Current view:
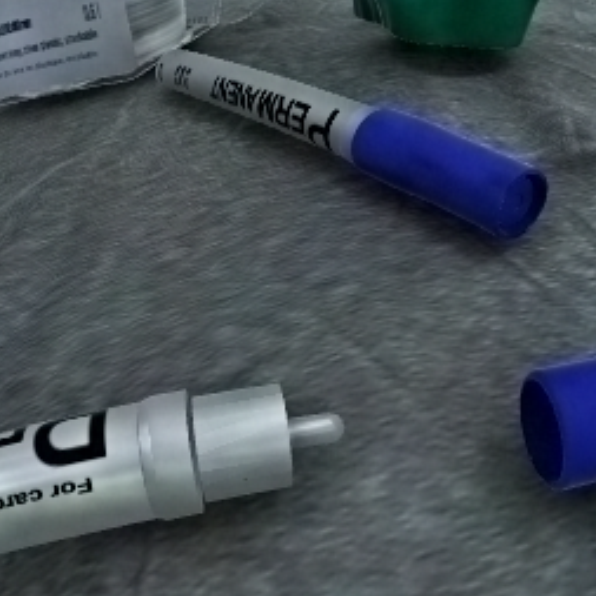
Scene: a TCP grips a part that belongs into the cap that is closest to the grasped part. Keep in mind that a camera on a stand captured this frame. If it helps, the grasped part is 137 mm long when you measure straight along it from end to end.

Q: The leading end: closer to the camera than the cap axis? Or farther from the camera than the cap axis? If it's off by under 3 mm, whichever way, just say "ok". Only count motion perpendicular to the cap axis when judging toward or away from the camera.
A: ok
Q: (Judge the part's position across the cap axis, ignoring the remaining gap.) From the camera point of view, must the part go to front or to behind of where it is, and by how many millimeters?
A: To front, 2 mm
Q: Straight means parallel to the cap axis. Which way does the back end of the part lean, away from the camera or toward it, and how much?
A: Toward the camera, 7 degrees.
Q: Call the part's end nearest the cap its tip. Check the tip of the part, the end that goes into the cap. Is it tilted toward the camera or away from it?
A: Away from it
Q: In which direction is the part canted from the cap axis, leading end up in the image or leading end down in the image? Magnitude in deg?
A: 5 degrees down
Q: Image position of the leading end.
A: (343, 425)
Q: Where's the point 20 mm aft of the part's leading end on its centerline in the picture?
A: (189, 452)
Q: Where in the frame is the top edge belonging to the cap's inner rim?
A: (529, 379)
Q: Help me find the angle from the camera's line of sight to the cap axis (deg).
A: 71
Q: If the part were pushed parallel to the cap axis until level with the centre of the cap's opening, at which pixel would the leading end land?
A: (524, 384)
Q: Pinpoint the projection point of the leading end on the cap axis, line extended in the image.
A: (356, 477)
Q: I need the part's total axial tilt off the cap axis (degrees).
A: 9
